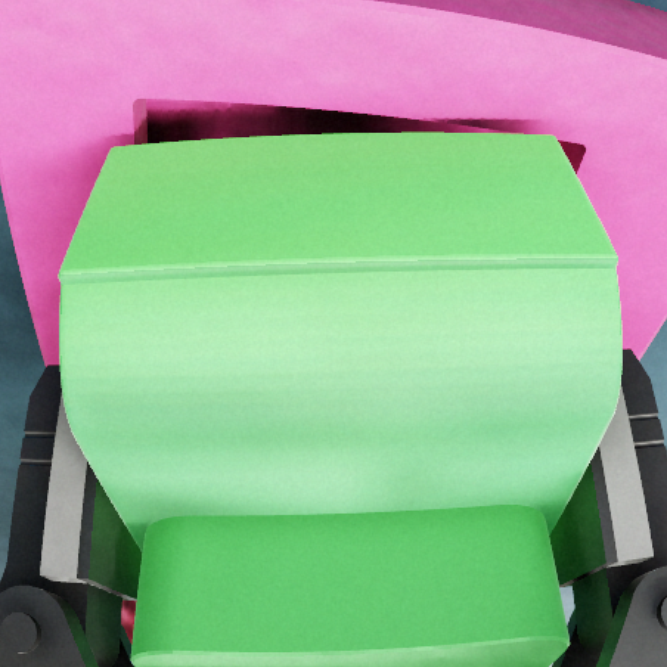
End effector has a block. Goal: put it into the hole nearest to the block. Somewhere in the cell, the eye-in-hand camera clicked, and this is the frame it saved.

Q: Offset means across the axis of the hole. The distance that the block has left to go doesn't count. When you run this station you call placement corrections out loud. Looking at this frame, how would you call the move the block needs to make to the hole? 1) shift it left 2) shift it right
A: 2
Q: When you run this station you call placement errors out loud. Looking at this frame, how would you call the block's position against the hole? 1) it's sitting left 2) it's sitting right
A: 1
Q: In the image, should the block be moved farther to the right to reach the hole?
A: Yes
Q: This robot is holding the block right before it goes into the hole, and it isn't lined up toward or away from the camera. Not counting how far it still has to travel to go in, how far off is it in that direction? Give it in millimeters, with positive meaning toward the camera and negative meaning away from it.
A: +2.8 mm
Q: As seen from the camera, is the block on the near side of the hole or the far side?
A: near
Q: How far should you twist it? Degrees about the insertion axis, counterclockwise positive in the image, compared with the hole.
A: -9
